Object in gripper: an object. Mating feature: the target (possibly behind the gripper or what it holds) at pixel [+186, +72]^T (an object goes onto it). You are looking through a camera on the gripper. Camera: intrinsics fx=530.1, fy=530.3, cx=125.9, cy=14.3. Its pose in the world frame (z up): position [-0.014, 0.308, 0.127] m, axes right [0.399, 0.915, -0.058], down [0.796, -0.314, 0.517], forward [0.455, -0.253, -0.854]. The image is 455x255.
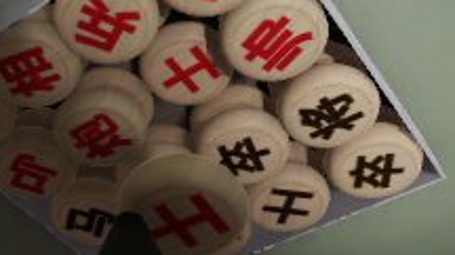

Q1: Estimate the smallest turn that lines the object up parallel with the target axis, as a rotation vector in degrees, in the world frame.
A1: [-1, 1, 0]

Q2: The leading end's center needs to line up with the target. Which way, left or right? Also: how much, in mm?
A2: right, 2.5 mm

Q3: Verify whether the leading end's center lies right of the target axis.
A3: no

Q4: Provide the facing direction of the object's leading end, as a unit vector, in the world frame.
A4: [0.02, 0.02, -1.00]

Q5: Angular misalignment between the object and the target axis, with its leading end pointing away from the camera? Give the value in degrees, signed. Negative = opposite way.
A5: 1

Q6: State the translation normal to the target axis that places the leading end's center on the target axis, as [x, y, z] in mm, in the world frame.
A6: [-0.6, 2.8, 0.0]

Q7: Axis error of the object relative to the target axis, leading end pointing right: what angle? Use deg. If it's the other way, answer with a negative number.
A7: 1

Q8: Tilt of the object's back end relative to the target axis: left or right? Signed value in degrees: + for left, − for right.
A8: 1
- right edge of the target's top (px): [232, 71]
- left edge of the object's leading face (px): [123, 191]
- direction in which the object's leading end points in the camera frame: [0.08, -0.51, 0.86]
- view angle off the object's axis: 49 deg

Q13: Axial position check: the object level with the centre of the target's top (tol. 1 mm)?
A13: no
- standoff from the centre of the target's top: 39.6 mm
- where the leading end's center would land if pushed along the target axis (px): [177, 77]
